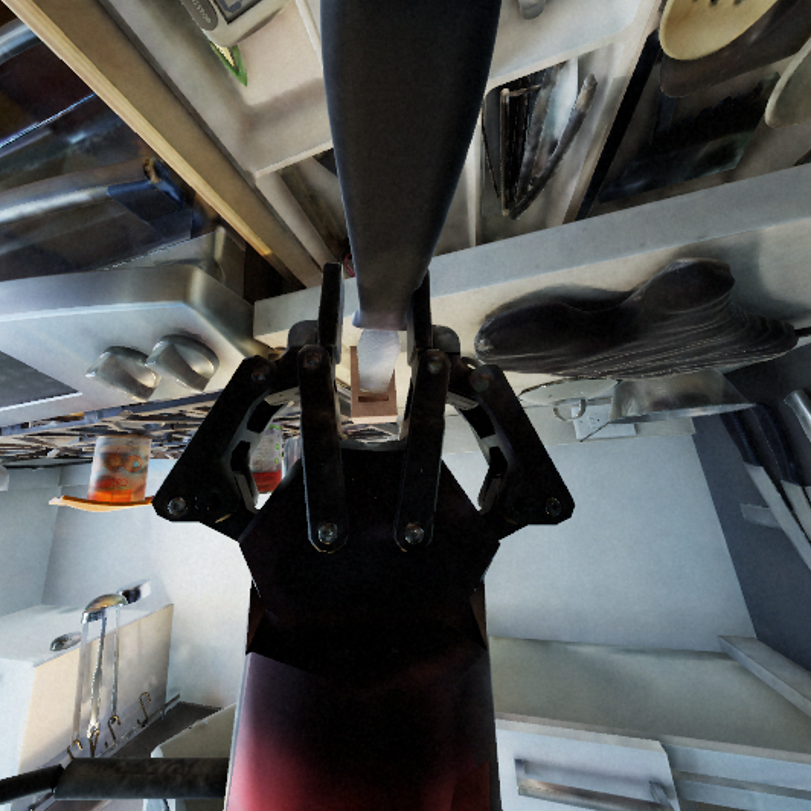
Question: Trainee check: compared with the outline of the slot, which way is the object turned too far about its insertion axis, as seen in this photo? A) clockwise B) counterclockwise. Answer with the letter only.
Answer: A
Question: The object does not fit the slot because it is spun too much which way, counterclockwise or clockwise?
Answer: clockwise
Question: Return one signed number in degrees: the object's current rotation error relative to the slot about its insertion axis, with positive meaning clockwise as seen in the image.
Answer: 5.4
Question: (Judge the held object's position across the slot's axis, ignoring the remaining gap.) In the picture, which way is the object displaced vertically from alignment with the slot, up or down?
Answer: Up
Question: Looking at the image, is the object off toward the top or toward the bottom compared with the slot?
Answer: It's off toward the top of the image.
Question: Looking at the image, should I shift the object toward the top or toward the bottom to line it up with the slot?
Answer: Shift it toward the bottom of the image.
